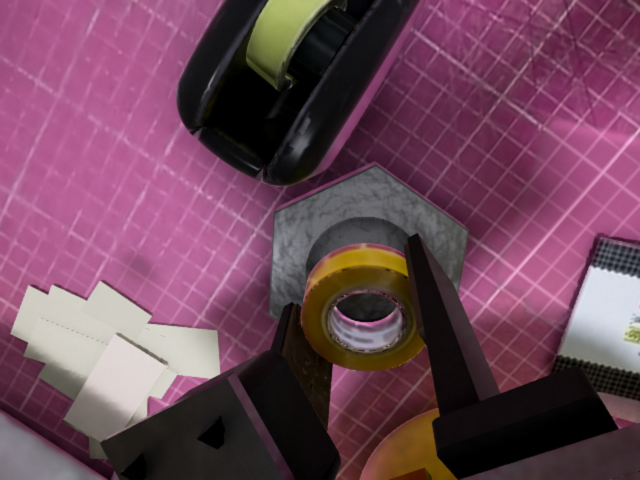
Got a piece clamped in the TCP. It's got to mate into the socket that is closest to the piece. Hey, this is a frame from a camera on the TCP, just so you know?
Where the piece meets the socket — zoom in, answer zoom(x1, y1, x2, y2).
zoom(270, 150, 510, 390)
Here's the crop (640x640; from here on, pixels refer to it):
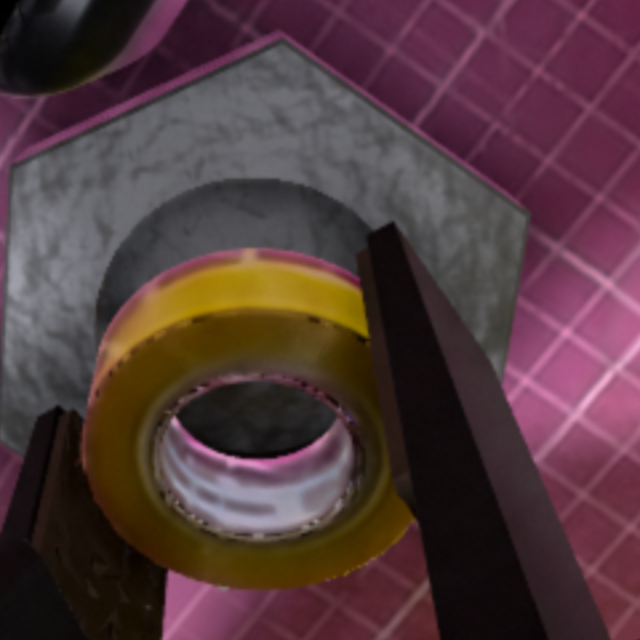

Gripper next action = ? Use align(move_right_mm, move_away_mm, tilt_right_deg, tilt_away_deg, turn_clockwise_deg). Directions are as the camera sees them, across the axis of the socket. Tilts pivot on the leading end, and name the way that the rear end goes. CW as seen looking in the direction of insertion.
align(-0.2, -3.6, 1, -14, 0)

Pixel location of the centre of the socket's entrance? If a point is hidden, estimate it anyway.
(251, 332)

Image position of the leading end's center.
(255, 388)

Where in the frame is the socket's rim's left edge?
(94, 338)

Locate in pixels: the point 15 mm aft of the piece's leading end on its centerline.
(256, 457)

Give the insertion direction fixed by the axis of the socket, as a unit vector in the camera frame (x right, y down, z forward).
[0.08, -0.24, 0.97]

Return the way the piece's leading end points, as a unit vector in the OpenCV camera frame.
[0.09, -0.47, 0.88]

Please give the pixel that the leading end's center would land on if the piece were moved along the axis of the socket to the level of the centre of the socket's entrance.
(253, 355)
